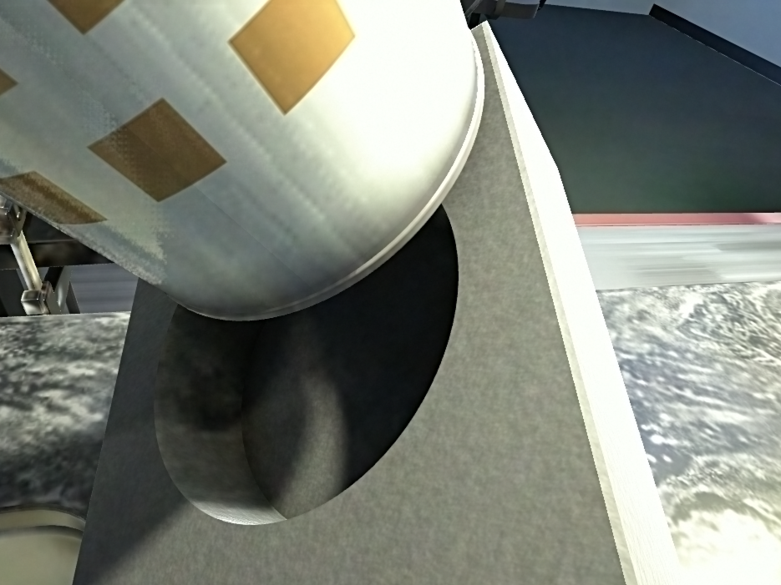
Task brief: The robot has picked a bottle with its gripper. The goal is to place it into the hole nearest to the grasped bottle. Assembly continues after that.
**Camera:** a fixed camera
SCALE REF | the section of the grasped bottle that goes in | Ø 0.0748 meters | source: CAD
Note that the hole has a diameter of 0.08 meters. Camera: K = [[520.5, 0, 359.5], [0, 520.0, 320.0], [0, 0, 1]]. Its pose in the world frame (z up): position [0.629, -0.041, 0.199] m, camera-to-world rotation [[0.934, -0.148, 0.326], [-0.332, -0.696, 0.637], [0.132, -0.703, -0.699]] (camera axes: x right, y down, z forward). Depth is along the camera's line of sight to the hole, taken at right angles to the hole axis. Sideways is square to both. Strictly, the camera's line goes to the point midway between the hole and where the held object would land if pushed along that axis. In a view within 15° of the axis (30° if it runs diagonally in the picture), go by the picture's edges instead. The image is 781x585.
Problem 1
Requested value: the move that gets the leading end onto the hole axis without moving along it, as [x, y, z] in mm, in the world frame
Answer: [-17.6, -17.9, -17.5]
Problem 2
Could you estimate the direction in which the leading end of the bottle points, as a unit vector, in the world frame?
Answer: [0.61, 0.10, -0.79]
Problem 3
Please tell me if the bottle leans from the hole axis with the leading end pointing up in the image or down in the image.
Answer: down
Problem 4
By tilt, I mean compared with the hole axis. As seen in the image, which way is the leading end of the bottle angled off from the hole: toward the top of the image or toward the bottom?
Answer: bottom
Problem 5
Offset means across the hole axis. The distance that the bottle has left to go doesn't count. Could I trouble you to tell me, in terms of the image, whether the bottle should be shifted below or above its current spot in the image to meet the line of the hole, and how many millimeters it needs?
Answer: Below, 29.2 mm
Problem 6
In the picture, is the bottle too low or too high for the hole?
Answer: It's too high in the picture.
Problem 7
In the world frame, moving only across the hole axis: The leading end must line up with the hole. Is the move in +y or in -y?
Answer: -y
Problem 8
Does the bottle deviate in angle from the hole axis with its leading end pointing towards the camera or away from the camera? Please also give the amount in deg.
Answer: 8° away
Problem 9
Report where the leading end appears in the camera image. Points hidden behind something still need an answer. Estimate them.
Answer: [291, 143]
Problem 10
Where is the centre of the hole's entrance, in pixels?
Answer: [280, 319]
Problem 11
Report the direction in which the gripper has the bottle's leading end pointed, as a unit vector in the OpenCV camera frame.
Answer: [0.43, 0.39, 0.81]
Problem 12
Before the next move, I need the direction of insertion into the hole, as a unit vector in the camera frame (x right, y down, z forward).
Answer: [0.56, 0.39, 0.73]
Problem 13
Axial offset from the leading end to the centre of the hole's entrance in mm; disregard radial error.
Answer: 16.9 mm
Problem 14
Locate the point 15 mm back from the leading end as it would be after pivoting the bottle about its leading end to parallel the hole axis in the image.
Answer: [234, 88]
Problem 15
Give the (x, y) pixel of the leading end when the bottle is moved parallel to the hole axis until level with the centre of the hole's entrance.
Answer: [343, 193]
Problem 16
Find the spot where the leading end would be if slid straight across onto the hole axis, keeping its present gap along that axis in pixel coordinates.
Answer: [218, 282]
